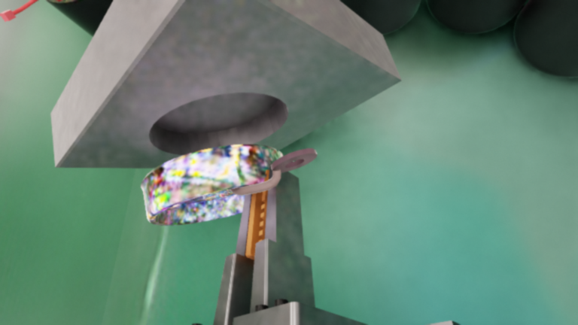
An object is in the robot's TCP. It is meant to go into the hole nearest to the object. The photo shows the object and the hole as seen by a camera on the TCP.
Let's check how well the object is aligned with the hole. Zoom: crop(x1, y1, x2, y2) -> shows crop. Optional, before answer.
crop(60, 0, 360, 300)
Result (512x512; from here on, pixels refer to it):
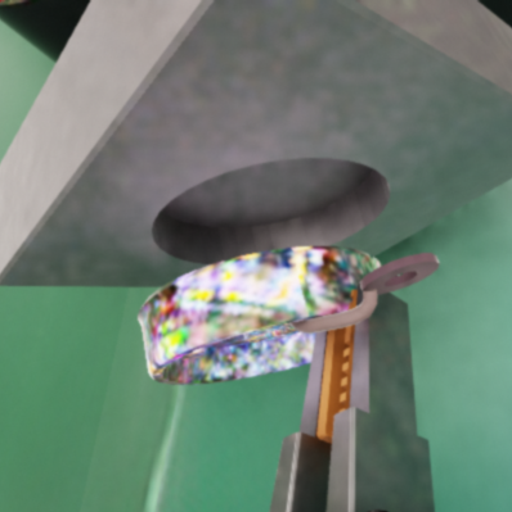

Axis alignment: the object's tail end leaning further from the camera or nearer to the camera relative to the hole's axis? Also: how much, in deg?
nearer, 1 degree

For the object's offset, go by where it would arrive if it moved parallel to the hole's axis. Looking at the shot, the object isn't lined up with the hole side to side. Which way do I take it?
Right

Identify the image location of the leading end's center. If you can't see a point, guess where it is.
[266, 290]

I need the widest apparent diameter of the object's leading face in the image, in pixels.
241 px

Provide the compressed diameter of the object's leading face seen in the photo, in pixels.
72 px

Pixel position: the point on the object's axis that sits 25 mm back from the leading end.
[283, 367]

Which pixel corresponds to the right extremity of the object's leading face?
[377, 266]

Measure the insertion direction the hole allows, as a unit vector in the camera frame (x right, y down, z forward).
[-0.27, -0.93, 0.26]

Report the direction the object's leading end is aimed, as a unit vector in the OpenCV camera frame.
[-0.26, -0.92, 0.27]

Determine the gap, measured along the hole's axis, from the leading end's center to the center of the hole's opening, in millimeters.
22 mm

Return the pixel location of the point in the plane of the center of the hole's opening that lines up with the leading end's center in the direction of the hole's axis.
[252, 226]

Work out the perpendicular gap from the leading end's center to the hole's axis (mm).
9 mm
